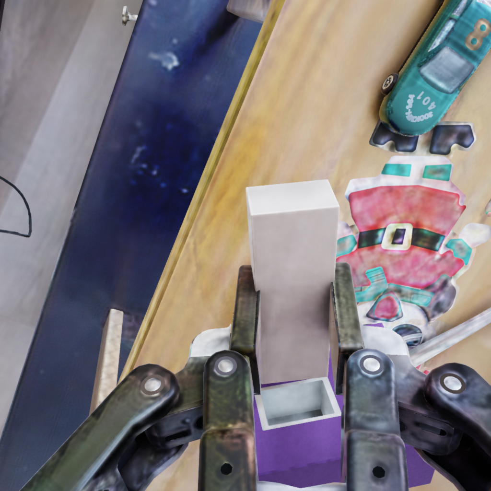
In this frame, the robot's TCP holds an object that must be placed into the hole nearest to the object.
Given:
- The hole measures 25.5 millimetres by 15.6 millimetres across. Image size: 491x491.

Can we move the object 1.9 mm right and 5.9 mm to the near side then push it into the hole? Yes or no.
No. Roll the object 5° counterclockwise, as seen from its tail end. Then make that move, and slide it straight in.
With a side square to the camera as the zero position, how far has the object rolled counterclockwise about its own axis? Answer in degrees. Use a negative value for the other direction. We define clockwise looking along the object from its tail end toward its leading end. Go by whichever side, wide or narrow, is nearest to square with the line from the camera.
9
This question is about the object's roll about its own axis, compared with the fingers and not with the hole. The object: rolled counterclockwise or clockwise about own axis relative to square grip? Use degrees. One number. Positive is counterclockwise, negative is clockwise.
8
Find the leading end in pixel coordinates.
(291, 364)
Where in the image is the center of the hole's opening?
(296, 402)
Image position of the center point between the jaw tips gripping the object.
(294, 283)
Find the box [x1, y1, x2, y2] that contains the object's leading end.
[256, 346, 328, 384]
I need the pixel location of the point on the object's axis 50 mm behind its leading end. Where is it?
(291, 263)
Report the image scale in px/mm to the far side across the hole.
2.2
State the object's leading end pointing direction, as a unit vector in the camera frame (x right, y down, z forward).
[0.06, 0.78, 0.62]
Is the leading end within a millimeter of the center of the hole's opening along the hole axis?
No
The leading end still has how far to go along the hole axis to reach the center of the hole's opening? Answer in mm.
14.6 mm
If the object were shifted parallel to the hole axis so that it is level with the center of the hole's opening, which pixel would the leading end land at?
(291, 389)
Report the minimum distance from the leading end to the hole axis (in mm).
6.2 mm
